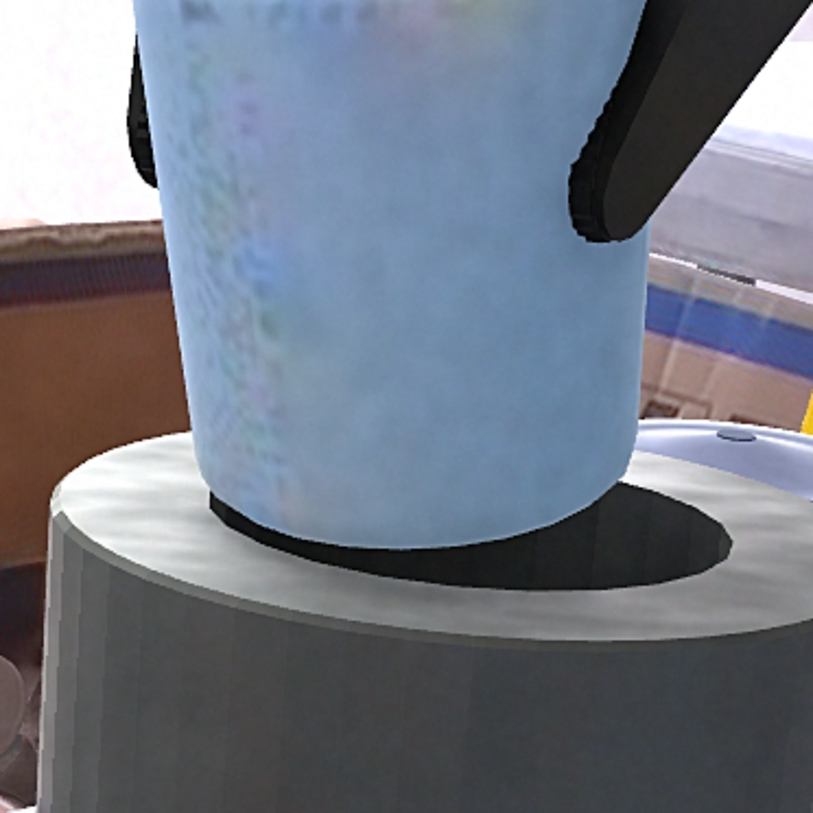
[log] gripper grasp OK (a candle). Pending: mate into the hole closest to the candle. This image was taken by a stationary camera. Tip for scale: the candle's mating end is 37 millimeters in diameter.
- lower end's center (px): [416, 468]
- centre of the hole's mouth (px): [469, 516]
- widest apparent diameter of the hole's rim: 526 px
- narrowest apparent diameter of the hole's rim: 131 px
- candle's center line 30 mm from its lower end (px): [402, 82]
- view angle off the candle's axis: 68°
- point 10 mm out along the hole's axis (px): [481, 390]
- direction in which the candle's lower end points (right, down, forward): [0.05, 0.90, 0.43]
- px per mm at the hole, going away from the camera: 3.2
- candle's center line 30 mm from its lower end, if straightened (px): [450, 73]
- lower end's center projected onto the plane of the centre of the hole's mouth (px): [411, 519]
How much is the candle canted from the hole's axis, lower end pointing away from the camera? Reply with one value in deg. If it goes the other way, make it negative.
9
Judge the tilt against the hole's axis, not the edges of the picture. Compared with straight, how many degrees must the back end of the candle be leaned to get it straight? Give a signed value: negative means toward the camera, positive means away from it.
+9°
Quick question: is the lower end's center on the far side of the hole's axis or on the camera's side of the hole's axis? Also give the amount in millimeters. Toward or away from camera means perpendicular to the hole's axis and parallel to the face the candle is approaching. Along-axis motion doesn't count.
camera's side, 3 mm
